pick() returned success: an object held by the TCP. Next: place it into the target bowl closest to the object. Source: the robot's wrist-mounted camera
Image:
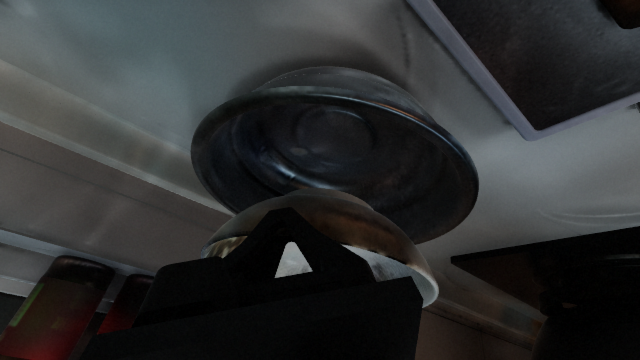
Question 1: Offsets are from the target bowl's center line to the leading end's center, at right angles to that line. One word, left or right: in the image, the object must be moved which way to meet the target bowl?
left
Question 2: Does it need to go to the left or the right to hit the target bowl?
left
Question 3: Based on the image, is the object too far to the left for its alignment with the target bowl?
No
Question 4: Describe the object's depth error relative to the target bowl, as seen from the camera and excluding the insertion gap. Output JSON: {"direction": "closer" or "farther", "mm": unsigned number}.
{"direction": "farther", "mm": 23.1}
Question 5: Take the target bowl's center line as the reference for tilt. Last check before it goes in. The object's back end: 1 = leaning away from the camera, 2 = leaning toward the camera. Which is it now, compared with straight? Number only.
2
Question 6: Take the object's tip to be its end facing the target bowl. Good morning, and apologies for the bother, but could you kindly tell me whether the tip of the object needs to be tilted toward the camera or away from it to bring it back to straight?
Toward
